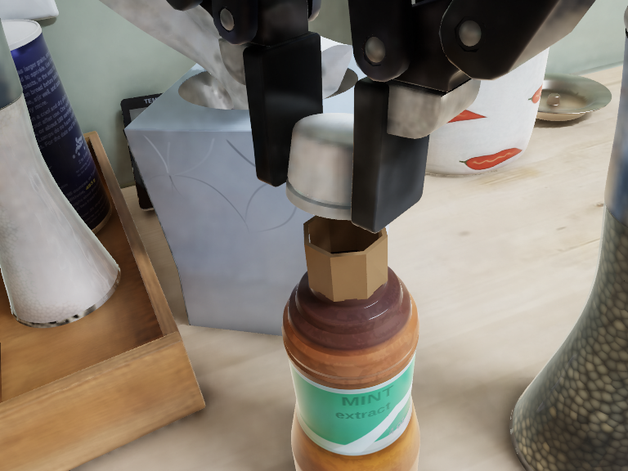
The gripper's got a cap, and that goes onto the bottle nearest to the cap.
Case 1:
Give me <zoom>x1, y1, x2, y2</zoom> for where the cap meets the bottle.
<zoom>190, 90, 430, 330</zoom>
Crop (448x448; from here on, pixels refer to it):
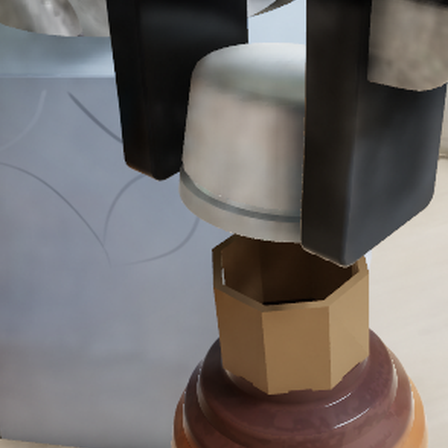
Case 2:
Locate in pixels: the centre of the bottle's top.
(288, 260)
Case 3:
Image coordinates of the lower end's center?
(280, 195)
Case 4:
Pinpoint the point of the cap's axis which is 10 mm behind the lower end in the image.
(286, 132)
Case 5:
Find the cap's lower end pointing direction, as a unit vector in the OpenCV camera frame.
[-0.07, 0.87, 0.50]
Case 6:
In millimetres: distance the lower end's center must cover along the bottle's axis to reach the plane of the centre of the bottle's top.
9.0 mm
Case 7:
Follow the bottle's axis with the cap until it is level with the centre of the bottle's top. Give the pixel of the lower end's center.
(283, 244)
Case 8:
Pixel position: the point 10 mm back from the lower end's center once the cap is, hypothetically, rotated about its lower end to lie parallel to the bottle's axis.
(276, 136)
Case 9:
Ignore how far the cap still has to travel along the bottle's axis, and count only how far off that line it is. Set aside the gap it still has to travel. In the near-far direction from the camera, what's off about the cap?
It's too far from the camera.
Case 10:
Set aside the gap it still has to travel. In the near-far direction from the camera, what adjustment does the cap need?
Move it nearer the camera.
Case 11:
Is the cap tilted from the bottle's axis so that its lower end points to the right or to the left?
Left
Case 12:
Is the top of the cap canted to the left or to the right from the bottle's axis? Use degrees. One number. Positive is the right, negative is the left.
9
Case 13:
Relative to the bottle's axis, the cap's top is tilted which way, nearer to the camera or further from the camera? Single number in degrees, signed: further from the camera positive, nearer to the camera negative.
8
